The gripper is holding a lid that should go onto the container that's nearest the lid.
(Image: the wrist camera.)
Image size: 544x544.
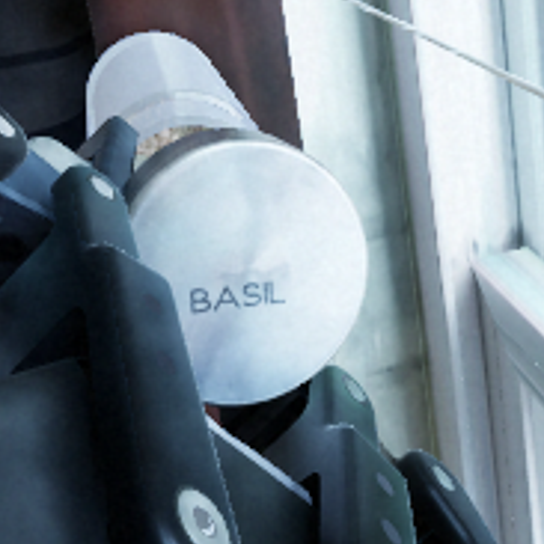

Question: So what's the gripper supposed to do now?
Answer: Swing the lid's rear end 7° left and 8° to the far side, pivoting on its leading end. Shift the lid 3 mm left and 3 mm to the far side. Then push it straight on.
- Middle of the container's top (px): (188, 199)
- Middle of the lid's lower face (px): (223, 250)
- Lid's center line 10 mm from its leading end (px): (238, 267)
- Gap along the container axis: 32 mm
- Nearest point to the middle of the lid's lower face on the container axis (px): (212, 271)
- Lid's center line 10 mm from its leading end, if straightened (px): (233, 278)
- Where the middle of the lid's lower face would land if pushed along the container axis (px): (197, 182)
